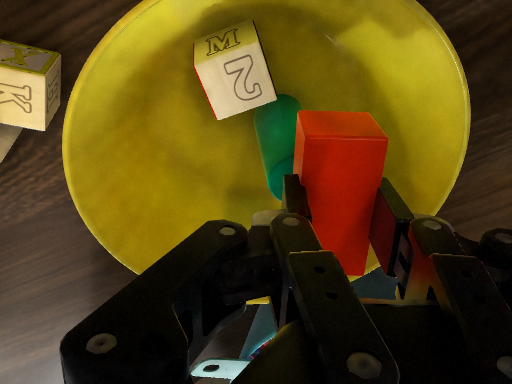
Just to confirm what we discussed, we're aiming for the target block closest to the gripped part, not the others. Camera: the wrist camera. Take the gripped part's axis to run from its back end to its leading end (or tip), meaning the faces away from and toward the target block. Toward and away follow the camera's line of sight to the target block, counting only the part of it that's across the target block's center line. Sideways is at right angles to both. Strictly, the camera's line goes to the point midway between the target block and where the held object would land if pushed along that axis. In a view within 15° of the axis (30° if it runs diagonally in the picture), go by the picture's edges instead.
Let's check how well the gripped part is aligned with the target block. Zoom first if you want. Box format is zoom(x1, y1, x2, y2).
zoom(240, 60, 450, 270)
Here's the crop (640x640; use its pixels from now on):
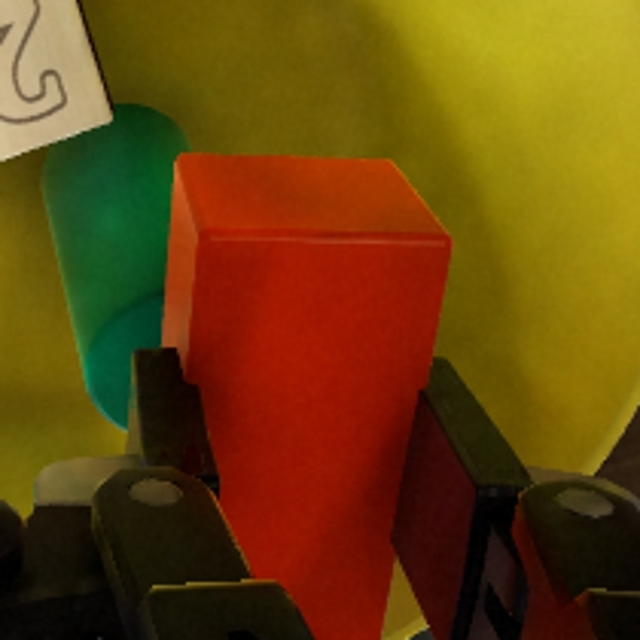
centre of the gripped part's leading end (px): [260, 358]
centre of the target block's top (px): [179, 367]
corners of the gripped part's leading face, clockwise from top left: [174, 150], [394, 156], [334, 537], [145, 533]
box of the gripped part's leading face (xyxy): [145, 150, 394, 537]
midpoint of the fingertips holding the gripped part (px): [277, 425]
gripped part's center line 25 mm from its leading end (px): [289, 446]
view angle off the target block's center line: 38°
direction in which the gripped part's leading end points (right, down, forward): [0.00, -0.47, 0.89]
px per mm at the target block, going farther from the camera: 5.3
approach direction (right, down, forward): [-0.11, -0.61, 0.79]
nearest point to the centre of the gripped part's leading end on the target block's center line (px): [190, 401]
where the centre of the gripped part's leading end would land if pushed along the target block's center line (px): [247, 326]
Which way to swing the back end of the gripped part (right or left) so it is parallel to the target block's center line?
right
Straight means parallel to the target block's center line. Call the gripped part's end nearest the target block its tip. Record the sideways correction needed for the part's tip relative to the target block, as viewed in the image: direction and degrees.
Left, 2°
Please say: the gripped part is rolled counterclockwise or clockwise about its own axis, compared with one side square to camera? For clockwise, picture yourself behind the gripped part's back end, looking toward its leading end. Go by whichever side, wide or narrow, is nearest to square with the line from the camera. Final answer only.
clockwise
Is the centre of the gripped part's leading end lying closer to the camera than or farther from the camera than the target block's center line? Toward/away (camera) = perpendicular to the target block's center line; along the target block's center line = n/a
closer
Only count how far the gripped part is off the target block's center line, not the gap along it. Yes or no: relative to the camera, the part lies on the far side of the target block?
No
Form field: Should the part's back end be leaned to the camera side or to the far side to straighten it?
The back end should be leaned 12° to the far side.
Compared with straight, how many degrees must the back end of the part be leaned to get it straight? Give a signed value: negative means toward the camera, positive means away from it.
+12°
